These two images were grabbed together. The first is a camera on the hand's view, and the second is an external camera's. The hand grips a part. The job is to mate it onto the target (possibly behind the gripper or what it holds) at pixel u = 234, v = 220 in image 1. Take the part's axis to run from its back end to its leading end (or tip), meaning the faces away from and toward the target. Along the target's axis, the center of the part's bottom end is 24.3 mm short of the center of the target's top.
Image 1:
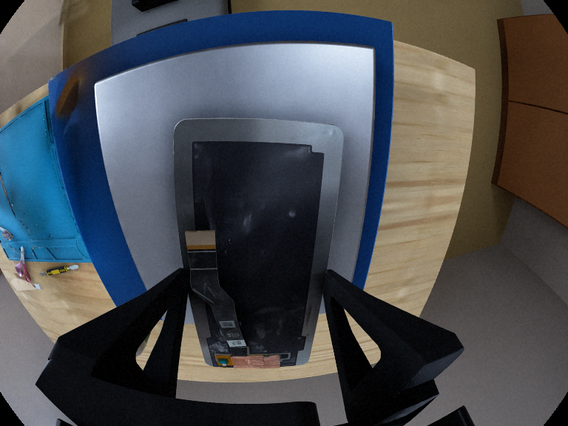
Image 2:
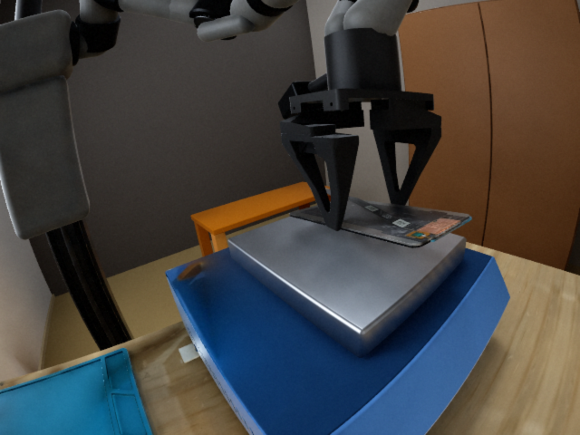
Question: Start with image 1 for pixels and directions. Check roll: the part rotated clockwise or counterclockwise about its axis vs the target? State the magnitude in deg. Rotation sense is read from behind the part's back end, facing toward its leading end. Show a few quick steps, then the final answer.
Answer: Across its leading end, its midline runs from (186, 279) to (324, 279)
Matched to the target, that would run from (187, 284) to (325, 274)
So it's rolled about 5° clockwise
So: Clockwise, 5 degrees
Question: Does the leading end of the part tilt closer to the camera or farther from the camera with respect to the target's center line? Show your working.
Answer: If it were straight, the part would be seen about 43° from end-on
It's seen about 36° from end-on
Its back end leans 43 - 36 = 7° closer to the camera, so its leading end points farther from the camera
So: Farther
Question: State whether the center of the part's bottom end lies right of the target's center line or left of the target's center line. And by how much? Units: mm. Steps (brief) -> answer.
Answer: Leading end at (256, 281), target at (234, 220)
Gap along the axis ≈ 24.3 mm
Pushed straight on, it lands at (256, 254)
Its miss has a component of 24.4 px right
Scale that way ≈ 1.72 px/mm
Offset = 24.4 / 1.72 = 14.2 mm
So: Right, 14.2 mm
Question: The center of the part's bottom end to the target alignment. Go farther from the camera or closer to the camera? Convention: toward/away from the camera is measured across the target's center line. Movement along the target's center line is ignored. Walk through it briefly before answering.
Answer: Image 1: leading end at (256, 281), target at (234, 220)
Image 2: leading end at (369, 216), target at (342, 238)
Let g be the gap along the axis, d the offset away from image 1's camera, and s the offset to the right in image 1
s ≈ 14.2 mm
In image 1 it looks 29.2 mm out along the axis: 0.47 g + 0.87 d - 0.1 s = 29.2
In image 2 it looks 17.6 mm out along the axis: 0.91 g - 0.35 d + 0.23 s = 17.6
Solving: g = 24.2 mm, d = 22.1 mm
So: Closer
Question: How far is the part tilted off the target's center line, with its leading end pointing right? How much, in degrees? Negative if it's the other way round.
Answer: 0
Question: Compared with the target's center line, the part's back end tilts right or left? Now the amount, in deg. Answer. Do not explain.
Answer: 0 degrees
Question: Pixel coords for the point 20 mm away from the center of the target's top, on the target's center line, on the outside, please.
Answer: (230, 239)
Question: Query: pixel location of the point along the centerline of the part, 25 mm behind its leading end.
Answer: (257, 314)
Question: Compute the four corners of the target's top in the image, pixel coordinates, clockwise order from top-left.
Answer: (91, 73), (376, 47), (345, 315), (162, 323)
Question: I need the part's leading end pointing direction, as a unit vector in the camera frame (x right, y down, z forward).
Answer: [-0.12, -0.32, 0.94]
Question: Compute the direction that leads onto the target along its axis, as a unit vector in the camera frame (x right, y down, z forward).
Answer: [-0.10, -0.44, 0.89]
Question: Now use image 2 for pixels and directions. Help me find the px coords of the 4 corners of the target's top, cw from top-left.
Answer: (224, 236), (333, 199), (472, 238), (361, 332)
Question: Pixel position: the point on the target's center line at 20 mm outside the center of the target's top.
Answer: (341, 218)
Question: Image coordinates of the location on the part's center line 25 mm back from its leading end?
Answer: (366, 187)
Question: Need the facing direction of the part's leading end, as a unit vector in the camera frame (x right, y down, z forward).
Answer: [0.16, 0.96, 0.23]
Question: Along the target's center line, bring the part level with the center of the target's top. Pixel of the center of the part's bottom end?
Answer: (369, 242)
